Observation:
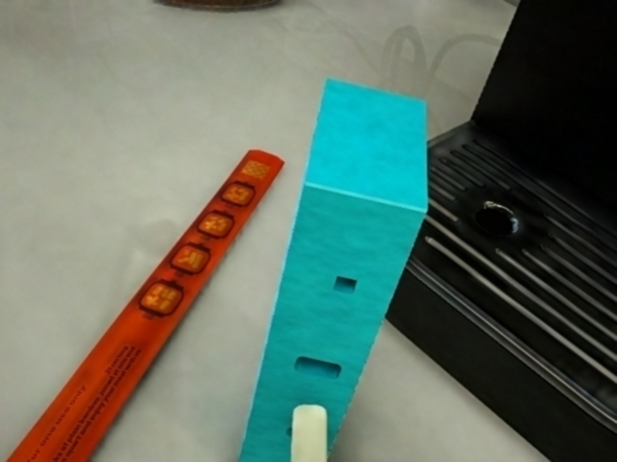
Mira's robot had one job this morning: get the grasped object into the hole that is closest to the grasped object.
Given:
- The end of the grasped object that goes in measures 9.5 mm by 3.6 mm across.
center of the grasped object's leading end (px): (310, 406)
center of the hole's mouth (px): (317, 368)
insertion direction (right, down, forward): [0.12, -0.65, 0.75]
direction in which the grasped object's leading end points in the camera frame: [0.02, -0.68, 0.73]
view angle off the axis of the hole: 52 degrees
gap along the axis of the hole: 12.9 mm
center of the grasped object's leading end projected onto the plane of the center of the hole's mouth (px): (315, 369)
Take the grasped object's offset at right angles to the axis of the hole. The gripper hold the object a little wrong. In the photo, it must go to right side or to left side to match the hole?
Right side
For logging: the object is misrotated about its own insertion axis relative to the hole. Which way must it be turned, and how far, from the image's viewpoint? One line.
clockwise 10 degrees
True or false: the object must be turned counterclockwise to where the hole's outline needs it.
False
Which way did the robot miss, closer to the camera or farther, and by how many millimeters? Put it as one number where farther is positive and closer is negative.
+0.9 mm
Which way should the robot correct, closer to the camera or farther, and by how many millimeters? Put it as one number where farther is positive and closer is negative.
-0.9 mm
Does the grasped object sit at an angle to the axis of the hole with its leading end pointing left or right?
left
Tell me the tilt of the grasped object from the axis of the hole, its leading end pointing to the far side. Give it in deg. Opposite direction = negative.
-2
